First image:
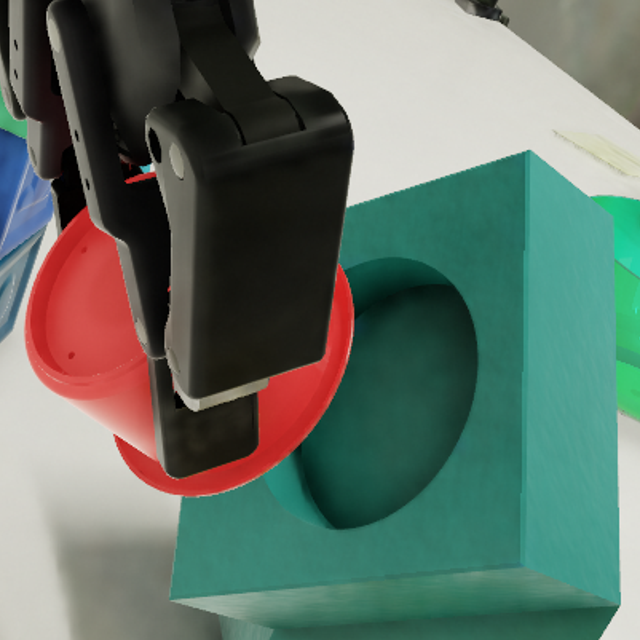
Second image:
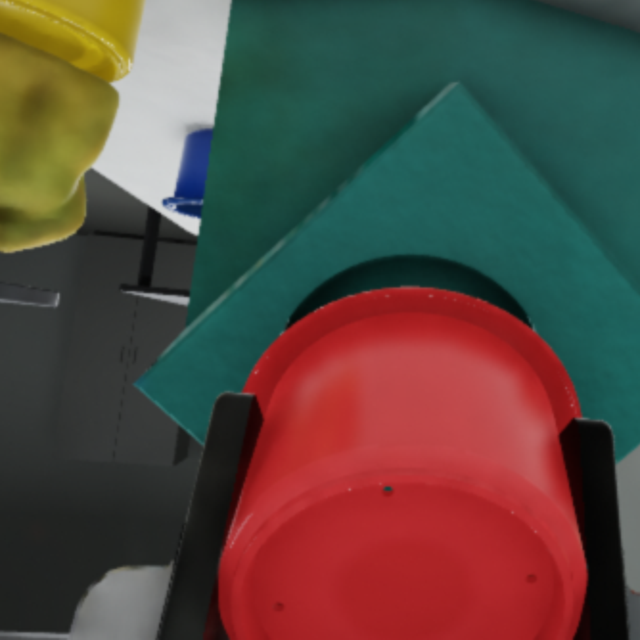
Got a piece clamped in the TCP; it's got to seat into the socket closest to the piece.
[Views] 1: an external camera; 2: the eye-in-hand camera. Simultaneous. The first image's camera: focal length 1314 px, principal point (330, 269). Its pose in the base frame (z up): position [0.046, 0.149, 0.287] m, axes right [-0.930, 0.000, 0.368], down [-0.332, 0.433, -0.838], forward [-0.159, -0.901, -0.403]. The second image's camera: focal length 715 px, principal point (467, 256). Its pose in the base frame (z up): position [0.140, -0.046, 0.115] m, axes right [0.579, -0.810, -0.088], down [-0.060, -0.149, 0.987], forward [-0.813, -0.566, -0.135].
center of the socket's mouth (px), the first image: (359, 388)
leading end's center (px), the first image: (232, 360)
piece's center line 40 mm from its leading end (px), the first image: (126, 282)
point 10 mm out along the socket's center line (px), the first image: (335, 376)
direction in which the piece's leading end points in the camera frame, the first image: [0.53, 0.48, 0.70]
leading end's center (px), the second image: (411, 437)
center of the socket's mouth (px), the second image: (410, 389)
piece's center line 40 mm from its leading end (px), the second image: (405, 593)
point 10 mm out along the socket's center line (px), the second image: (410, 405)
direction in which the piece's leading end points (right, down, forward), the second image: [-0.05, -0.37, 0.93]
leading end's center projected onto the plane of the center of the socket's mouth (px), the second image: (411, 362)
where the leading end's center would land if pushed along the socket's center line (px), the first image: (341, 411)
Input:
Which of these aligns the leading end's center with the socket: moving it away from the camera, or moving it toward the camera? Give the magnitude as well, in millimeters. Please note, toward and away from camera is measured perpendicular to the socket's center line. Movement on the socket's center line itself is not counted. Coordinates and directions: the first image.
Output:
toward, 2.1 mm
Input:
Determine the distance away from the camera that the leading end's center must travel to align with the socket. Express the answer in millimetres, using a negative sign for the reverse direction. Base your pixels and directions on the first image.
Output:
-2.1
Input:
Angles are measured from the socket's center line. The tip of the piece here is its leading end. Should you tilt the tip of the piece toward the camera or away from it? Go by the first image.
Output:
toward
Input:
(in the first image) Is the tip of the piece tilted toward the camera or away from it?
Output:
away
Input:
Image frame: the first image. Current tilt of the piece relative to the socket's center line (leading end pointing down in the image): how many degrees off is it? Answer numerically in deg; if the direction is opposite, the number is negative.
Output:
+8
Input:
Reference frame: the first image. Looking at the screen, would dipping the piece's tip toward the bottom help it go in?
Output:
No
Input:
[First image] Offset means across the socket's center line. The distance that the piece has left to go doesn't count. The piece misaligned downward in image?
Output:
Yes
